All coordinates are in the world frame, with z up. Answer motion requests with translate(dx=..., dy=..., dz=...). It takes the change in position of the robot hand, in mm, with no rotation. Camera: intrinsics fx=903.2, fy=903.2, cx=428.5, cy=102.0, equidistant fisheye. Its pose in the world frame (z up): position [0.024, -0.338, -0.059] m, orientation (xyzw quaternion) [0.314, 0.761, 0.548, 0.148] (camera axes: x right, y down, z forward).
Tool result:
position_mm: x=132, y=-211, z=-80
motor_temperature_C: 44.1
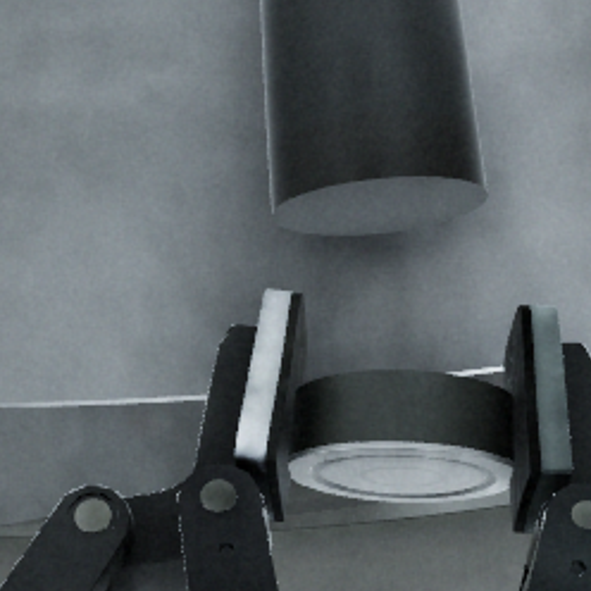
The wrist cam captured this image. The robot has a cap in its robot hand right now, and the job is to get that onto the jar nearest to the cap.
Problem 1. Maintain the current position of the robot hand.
translate(dx=0, dy=0, dz=0)
